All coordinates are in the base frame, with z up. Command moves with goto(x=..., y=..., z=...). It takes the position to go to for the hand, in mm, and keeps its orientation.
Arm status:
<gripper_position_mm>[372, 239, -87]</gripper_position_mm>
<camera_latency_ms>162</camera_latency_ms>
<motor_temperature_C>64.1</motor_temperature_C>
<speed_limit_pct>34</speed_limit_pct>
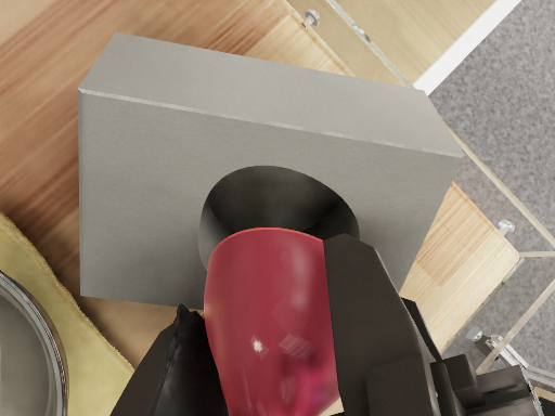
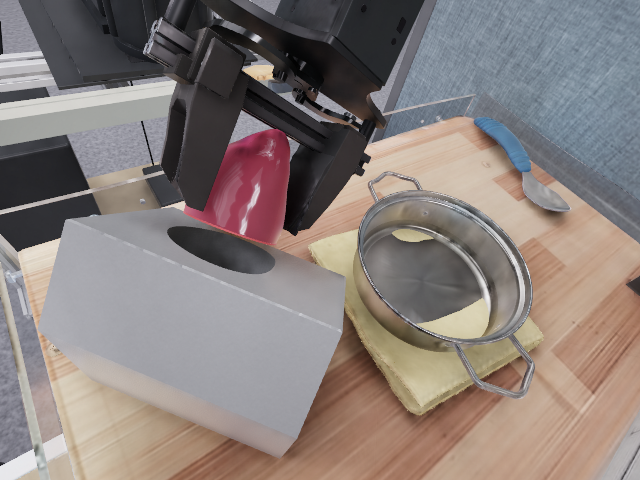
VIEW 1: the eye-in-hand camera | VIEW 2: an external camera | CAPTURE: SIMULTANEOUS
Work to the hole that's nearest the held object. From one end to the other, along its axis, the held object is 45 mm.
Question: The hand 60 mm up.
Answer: goto(x=372, y=239, z=-27)
